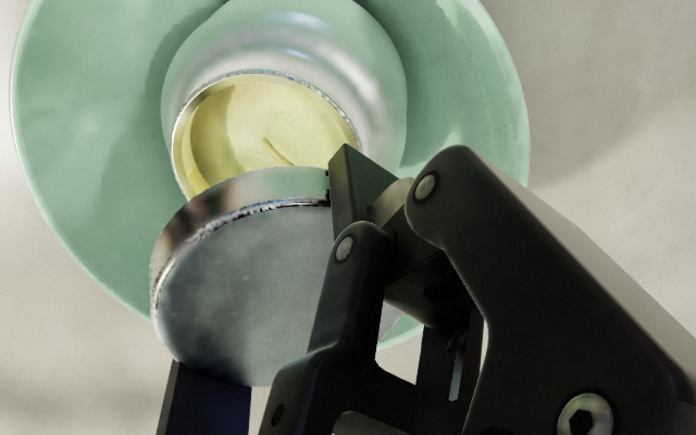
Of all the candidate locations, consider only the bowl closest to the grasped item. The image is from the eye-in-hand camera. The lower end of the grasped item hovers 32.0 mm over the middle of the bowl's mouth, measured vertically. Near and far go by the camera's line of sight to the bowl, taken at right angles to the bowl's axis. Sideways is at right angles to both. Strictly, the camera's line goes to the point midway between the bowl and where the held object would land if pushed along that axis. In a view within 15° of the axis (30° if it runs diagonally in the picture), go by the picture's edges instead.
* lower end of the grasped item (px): x=279, y=268
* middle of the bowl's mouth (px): x=263, y=173
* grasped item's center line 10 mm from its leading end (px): x=286, y=296
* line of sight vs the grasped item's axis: 44°

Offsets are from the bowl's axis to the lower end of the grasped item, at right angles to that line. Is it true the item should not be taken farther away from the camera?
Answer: Yes

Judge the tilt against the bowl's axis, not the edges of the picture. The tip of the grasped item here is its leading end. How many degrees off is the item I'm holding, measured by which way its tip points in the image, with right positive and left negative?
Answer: -21°

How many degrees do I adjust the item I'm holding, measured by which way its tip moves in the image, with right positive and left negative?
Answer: 21°
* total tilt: 21°
